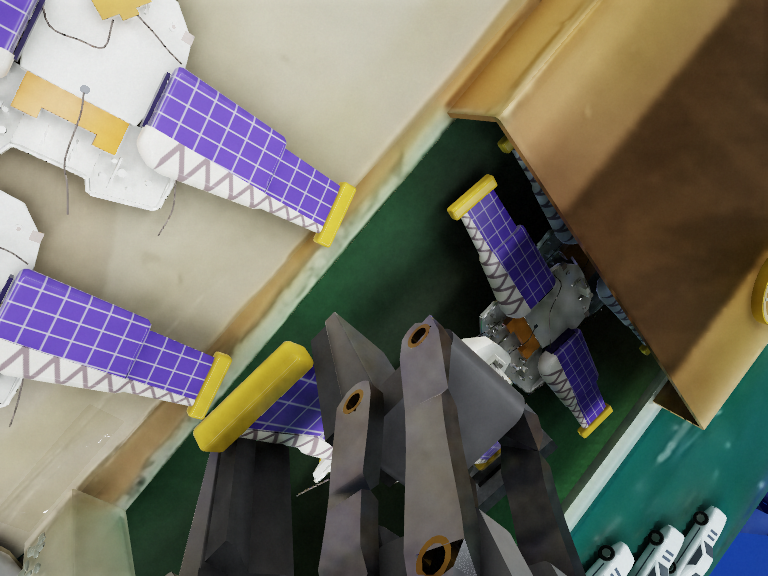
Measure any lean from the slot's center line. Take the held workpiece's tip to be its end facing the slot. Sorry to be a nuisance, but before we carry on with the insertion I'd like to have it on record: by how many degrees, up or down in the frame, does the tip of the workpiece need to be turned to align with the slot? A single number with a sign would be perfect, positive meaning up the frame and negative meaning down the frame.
-6.6°
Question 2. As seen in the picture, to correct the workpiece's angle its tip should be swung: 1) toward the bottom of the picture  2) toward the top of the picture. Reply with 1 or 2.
1
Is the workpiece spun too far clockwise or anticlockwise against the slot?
clockwise
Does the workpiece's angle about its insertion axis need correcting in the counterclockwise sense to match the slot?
Yes.
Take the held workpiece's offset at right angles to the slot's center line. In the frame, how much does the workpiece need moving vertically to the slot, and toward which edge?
9.8 mm, toward the bottom edge
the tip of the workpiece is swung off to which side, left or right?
right
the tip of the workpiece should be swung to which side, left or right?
left
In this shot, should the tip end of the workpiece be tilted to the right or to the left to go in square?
It should be tilted to the left.
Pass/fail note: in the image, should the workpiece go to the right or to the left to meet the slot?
To the left
